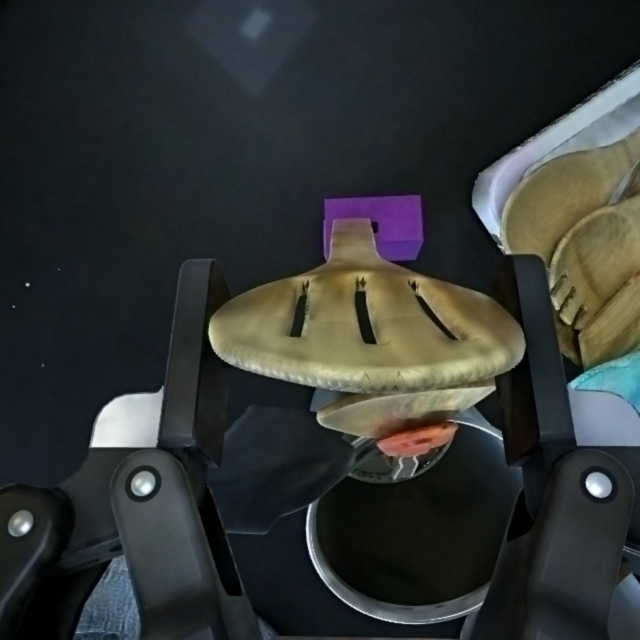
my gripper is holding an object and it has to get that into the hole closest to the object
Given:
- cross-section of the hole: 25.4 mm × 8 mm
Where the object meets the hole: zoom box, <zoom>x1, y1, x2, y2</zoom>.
<zoom>260, 100, 420, 260</zoom>
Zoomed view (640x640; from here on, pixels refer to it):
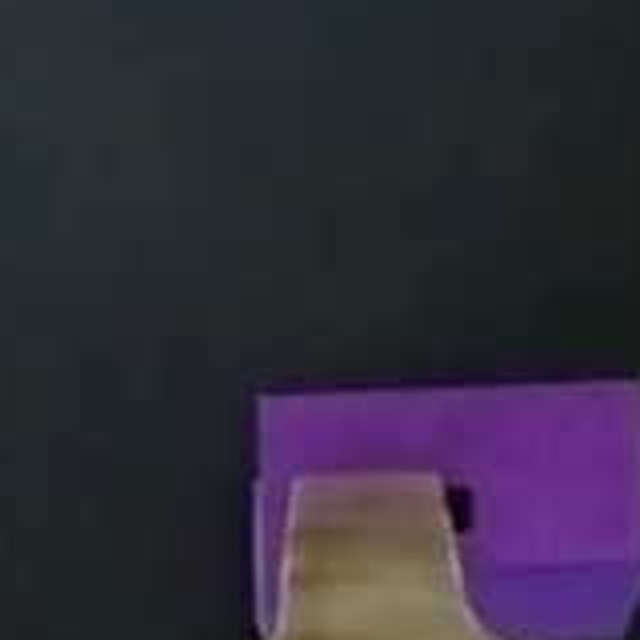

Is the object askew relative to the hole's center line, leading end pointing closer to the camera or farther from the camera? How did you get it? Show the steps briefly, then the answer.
Leading end at (364, 491)
50 mm back along its center line: (371, 515)
If it were straight, that would be at (367, 370)
The difference has a component of 133.8 px closer to the camera
At about 6.66 px/mm, that's 133.8 / 6.66 = 20.1 mm
Its rear end leans asin(20.1 / 50) = 24° that way, so its leading end points farther from the camera
Answer: Farther

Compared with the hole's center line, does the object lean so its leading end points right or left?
Left

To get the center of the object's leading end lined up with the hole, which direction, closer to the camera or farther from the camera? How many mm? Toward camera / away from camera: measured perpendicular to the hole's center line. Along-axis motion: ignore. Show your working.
Leading end at (364, 491), hole at (398, 512)
Gap along the axis ≈ 3.3 mm
Pushed straight in, it lands at (364, 498)
Its miss has a component of 12.1 px farther from the camera
Scale that way ≈ 5.77 px/mm
Offset = 12.1 / 5.77 = 2.1 mm
Answer: 2.1 mm closer

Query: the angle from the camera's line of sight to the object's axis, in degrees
4

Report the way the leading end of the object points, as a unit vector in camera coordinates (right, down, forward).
[0.03, -0.23, 0.97]

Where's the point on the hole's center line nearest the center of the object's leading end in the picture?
(399, 505)
